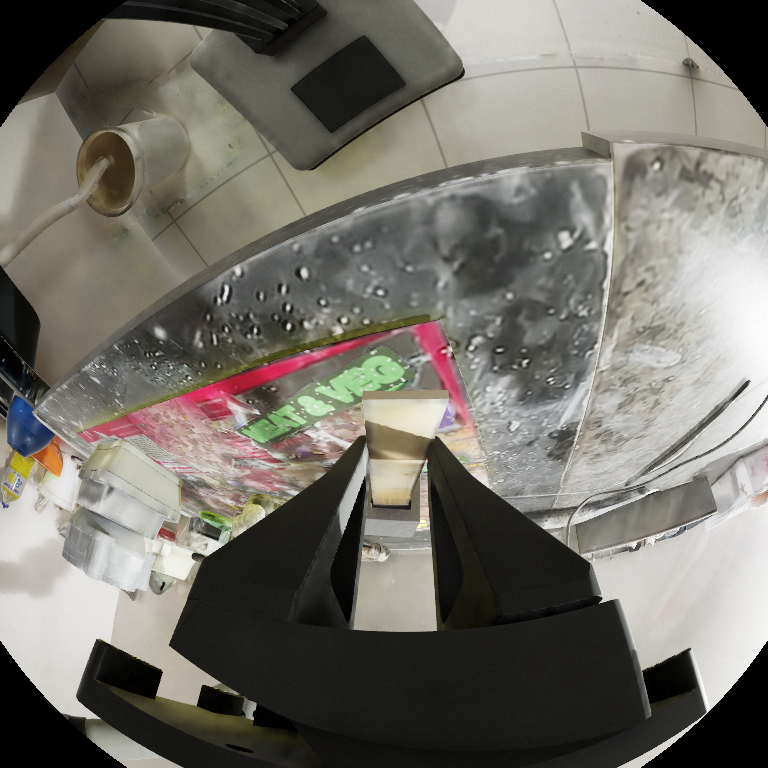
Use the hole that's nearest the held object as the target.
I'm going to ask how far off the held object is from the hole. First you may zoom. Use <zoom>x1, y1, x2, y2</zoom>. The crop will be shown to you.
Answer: <zoom>350, 430, 450, 530</zoom>
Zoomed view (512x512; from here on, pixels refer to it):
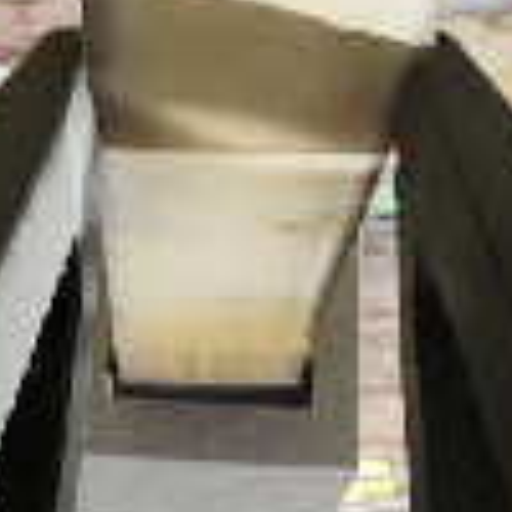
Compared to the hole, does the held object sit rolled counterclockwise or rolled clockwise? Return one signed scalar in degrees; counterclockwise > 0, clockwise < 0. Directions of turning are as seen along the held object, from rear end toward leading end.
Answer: 3
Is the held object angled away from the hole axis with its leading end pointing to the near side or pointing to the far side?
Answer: Far side
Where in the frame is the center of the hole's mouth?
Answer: [210, 378]
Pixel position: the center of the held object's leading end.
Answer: [208, 371]
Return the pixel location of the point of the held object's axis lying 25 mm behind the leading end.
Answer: [213, 324]
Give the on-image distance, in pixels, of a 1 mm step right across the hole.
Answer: 8.1
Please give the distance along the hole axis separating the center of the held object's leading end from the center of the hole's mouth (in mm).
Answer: 2.5
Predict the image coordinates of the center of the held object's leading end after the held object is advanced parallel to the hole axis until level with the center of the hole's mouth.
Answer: [207, 377]
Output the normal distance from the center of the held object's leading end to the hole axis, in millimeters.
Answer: 0.3
